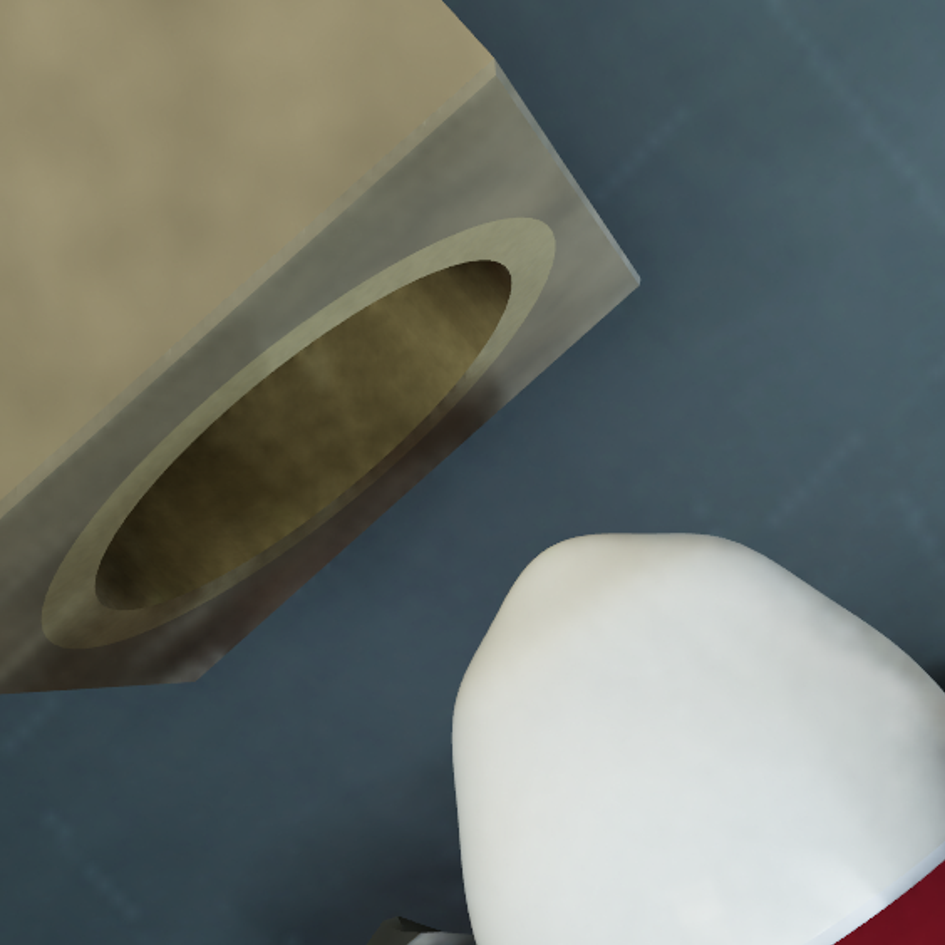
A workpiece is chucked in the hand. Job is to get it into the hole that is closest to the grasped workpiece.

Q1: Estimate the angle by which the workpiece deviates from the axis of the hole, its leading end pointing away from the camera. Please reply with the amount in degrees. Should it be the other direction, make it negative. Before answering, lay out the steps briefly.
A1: If it were straight, the workpiece would be seen about 82° from end-on
It's seen about 87° from end-on
Its rear end leans 87 - 82 = 5° further from the camera, so its leading end points nearer to the camera
Answer: -5

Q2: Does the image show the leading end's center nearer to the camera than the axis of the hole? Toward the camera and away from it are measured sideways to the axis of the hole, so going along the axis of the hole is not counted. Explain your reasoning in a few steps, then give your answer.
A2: Leading end at (548, 547), hole at (312, 439)
Gap along the axis ≈ 19.3 mm
Pushed straight in, it lands at (381, 354)
Its miss has a component of 20.9 px nearer to the camera
Scale that way ≈ 3.54 px/mm
Offset = 20.9 / 3.54 = 5.9 mm
Answer: Yes

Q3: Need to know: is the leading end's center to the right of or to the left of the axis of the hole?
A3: Right

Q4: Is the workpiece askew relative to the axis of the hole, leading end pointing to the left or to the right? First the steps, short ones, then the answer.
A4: Leading end at (548, 547)
30 mm back along its center line: (760, 904)
If it were straight, that would be at (822, 864)
The difference has a component of 73.0 px to the left
At about 14.05 px/mm, that's 73.0 / 14.05 = 5.2 mm
Its rear end leans asin(5.2 / 30) = 10° that way, so its leading end points to the right
Answer: Right
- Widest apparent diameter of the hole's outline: 526 px
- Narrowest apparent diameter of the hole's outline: 138 px
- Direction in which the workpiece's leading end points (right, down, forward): [-0.51, -0.85, 0.07]
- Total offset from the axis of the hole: 10.1 mm
